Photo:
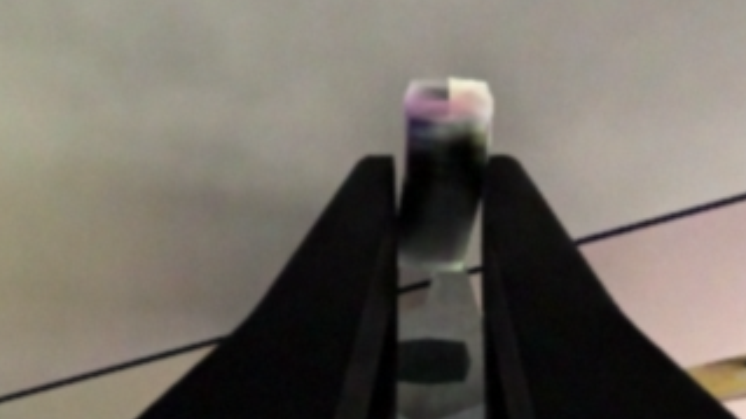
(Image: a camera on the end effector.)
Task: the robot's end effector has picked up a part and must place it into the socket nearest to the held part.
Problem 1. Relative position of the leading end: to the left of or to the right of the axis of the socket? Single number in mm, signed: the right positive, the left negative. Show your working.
Leading end at [430, 251], socket at [428, 361]
Gap along the axis ≈ 8.9 mm
Pushed straight in, it lands at [430, 303]
Its miss has a component of 2.4 px to the right
Scale that way ≈ 9.63 px/mm
Offset = 2.4 / 9.63 = 0.2 mm
Answer: +0.2

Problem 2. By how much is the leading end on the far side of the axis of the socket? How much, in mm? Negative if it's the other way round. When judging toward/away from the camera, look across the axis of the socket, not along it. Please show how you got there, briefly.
Leading end at [430, 251], socket at [428, 361]
Gap along the axis ≈ 8.9 mm
Pushed straight in, it lands at [430, 303]
Its miss has a component of 57.1 px further from the camera
Scale that way ≈ 8.17 px/mm
Offset = 57.1 / 8.17 = 7.0 mm
Answer: +7.0

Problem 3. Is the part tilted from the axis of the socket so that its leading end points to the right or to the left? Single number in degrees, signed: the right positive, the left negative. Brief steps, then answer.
Leading end at [430, 251]
20 mm back along its center line: [443, 139]
If it were straight, that would be at [430, 111]
The difference has a component of 13.0 px to the right
At about 11.19 px/mm, that's 13.0 / 11.19 = 1.2 mm
Its rear end leans asin(1.2 / 20) = 3° that way, so its leading end points to the left
Answer: -3

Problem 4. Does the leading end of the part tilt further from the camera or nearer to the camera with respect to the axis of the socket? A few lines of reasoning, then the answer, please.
Leading end at [430, 251]
20 mm back along its center line: [443, 139]
If it were straight, that would be at [430, 111]
The difference has a component of 25.5 px nearer to the camera
At about 8.07 px/mm, that's 25.5 / 8.07 = 3.2 mm
Its rear end leans asin(3.2 / 20) = 9° that way, so its leading end points further from the camera
Answer: Further
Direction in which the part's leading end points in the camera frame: [-0.06, 0.63, 0.77]
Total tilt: 10°
